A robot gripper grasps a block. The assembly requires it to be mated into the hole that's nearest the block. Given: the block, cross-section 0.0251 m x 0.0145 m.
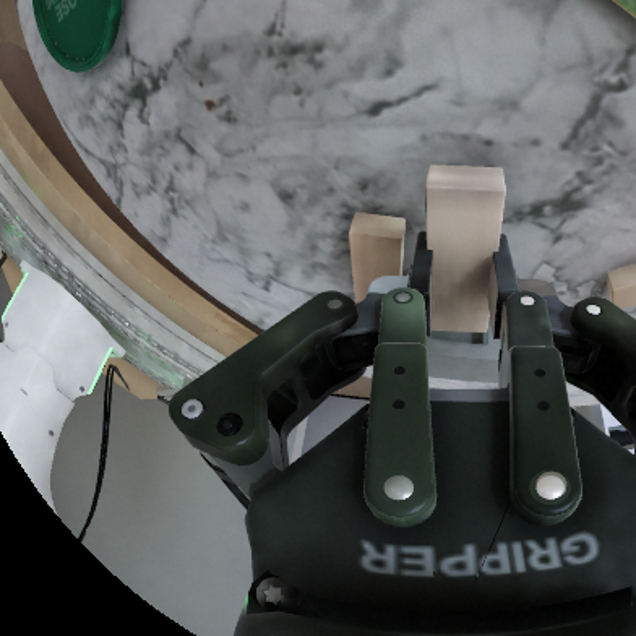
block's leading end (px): (458, 319)
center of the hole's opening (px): (459, 326)
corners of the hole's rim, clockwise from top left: (432, 307), (488, 314), (488, 345), (428, 338)
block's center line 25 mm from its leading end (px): (460, 283)
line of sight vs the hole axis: 32°
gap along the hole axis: 16.0 mm
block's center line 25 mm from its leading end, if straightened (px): (468, 288)
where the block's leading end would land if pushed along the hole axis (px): (453, 336)
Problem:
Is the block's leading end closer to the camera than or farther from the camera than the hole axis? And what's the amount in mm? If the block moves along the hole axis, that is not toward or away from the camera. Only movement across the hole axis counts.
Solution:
6.7 mm closer
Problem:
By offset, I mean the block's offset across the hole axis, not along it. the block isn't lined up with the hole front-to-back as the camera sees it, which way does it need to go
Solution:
back, away from the camera
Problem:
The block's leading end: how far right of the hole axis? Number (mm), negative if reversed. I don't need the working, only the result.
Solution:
-1.4
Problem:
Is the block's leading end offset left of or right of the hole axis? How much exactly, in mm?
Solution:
1.4 mm left
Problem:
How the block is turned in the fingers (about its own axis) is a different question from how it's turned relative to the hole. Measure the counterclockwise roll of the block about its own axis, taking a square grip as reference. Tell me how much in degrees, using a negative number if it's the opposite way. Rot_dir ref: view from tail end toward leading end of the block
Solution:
-2
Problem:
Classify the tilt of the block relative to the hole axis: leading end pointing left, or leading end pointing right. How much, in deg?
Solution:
9° right
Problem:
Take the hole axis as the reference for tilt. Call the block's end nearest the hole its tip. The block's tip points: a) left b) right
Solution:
b
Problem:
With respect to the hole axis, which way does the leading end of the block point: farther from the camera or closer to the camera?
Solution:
closer
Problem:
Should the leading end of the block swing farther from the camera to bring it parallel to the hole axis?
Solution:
yes
